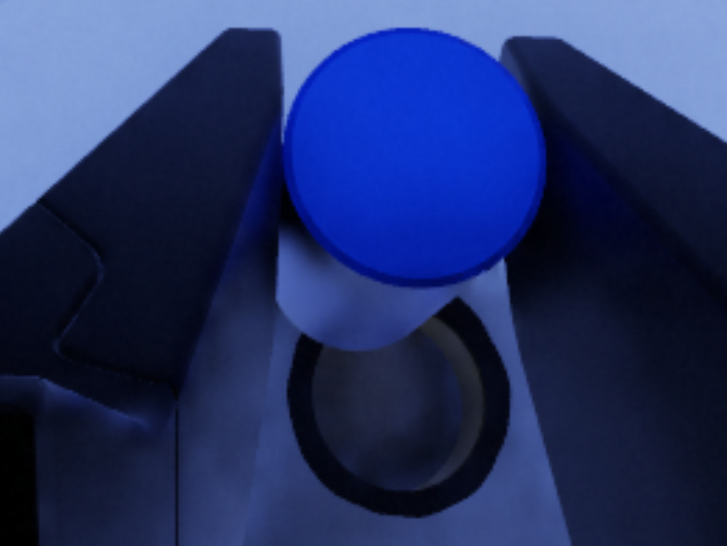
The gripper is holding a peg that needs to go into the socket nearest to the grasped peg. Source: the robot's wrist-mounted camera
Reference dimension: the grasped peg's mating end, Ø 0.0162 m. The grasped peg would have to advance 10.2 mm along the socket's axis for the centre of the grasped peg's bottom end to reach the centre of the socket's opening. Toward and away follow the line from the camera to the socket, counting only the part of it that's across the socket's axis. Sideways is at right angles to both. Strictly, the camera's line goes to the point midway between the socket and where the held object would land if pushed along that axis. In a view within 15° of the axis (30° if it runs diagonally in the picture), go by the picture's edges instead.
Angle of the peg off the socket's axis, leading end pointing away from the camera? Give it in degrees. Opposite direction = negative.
9
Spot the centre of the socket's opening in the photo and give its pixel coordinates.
(399, 395)
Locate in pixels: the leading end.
(354, 260)
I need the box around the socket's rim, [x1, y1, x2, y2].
[312, 304, 485, 490]
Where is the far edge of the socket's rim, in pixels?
(473, 351)
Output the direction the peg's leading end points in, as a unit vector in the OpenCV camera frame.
[0.01, 0.36, 0.93]
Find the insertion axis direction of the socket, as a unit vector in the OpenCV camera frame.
[-0.15, 0.40, 0.91]
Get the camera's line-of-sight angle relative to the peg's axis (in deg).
9
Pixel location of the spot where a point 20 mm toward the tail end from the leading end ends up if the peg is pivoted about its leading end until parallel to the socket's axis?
(410, 215)
